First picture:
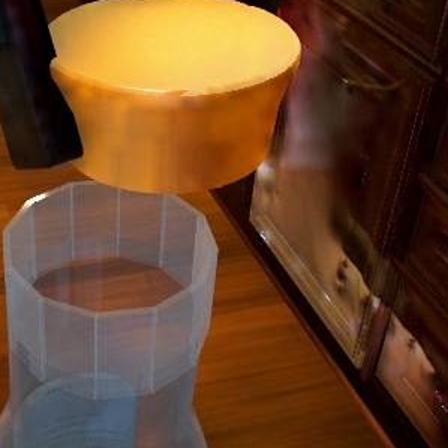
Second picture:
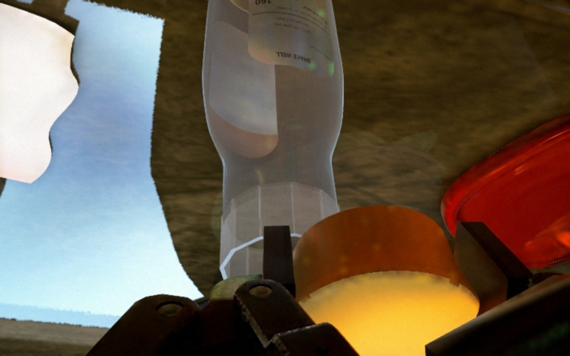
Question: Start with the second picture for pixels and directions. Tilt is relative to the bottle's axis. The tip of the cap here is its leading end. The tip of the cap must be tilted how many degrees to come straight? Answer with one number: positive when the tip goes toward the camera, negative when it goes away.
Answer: +3°
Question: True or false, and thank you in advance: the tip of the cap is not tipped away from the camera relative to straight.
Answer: False
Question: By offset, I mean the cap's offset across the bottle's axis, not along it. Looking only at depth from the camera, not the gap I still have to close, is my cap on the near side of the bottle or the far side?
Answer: It's on the near side.
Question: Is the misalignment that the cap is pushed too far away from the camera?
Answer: No
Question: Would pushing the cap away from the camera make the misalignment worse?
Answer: No
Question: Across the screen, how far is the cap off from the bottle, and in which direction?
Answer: 26.2 mm to the right
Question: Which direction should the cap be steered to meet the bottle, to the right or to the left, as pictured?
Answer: It should be steered to the left.
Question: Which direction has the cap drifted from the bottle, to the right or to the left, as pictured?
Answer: It has drifted to the right.
